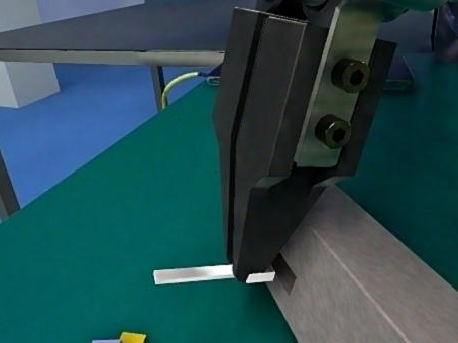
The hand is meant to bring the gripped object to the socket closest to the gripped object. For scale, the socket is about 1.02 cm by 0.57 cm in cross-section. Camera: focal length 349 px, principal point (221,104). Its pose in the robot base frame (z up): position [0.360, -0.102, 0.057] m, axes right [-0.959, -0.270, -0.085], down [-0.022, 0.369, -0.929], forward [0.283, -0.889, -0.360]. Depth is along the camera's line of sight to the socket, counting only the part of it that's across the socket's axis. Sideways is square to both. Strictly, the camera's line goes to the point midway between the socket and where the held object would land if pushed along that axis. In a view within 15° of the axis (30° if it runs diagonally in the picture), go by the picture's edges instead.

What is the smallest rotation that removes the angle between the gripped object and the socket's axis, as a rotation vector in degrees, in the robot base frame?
[2, -2, 0]
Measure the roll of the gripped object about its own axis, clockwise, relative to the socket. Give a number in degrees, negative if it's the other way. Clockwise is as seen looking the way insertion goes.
-1
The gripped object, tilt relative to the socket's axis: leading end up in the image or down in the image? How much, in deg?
up, 2°
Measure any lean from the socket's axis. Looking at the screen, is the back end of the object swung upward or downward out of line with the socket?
downward
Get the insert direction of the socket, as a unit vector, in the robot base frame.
[-0.78, -0.52, -0.35]
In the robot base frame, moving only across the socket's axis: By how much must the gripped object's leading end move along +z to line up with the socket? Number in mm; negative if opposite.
-2
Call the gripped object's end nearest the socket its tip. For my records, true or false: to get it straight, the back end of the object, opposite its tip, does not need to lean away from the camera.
True
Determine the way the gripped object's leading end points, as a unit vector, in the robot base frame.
[-0.79, -0.54, -0.30]
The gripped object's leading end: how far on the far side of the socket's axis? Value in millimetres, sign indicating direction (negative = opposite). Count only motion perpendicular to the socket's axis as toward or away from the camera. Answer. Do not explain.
-1
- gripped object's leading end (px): (268,266)
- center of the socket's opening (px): (282,271)
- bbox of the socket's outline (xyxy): [271, 248, 296, 296]
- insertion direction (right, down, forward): [0.92, 0.15, 0.37]
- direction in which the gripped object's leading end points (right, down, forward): [0.93, 0.10, 0.36]
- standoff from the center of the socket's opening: 5 mm
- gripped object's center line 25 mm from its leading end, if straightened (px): (170,268)
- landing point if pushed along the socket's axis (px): (285,265)
